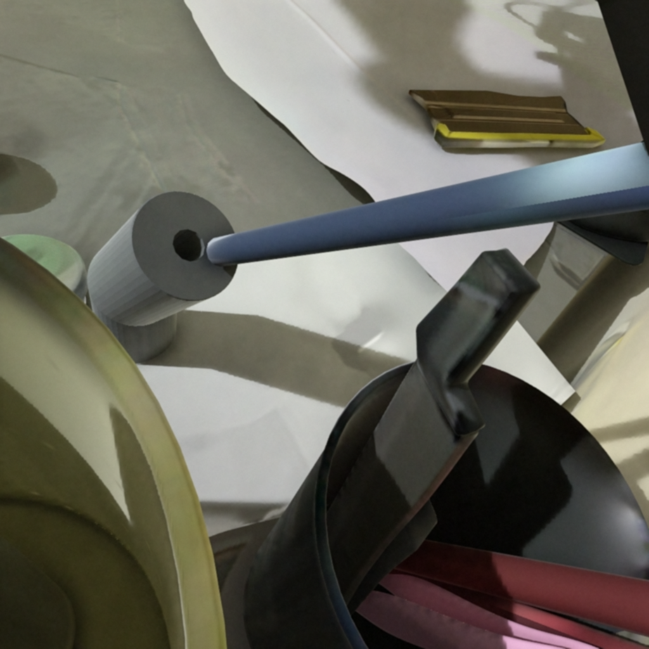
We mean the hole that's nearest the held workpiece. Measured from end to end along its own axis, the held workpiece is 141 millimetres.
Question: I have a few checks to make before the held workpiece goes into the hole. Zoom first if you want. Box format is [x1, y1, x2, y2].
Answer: [160, 180, 290, 310]
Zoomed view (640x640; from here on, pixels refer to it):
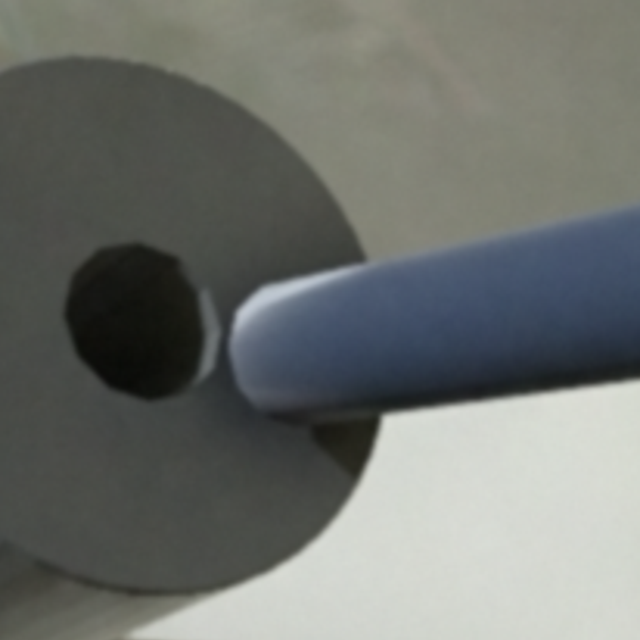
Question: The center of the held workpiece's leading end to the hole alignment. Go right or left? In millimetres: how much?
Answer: left, 8.5 mm
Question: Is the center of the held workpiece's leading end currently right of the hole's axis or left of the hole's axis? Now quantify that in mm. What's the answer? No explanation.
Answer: right, 8.5 mm
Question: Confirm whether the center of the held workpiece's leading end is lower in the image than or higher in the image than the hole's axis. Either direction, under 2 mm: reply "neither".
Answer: neither
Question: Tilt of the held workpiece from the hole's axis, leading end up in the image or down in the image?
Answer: up
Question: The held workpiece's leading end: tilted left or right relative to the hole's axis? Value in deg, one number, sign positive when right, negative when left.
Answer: -5
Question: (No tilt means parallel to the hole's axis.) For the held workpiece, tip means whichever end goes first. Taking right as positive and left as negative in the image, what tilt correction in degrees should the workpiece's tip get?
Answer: 5°
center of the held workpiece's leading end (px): x=286, y=356
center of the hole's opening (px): x=143, y=321
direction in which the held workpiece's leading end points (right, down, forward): [-0.67, -0.02, 0.74]
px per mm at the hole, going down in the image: 16.1
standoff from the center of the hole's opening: 1.6 mm
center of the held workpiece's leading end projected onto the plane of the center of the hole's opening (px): x=274, y=362
